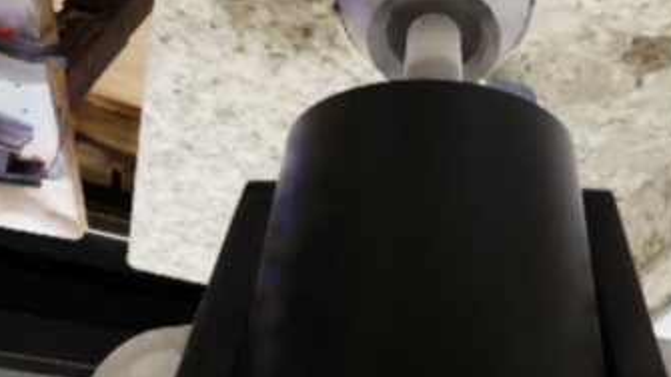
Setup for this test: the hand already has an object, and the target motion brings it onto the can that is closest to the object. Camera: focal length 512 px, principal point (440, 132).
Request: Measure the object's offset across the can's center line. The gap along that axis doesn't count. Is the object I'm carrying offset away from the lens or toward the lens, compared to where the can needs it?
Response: It's offset away from the lens.

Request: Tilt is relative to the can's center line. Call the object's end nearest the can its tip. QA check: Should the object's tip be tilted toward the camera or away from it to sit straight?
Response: The tip should be tilted 16° away from the camera.

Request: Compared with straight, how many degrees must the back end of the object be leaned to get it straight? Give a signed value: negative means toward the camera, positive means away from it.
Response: -16°
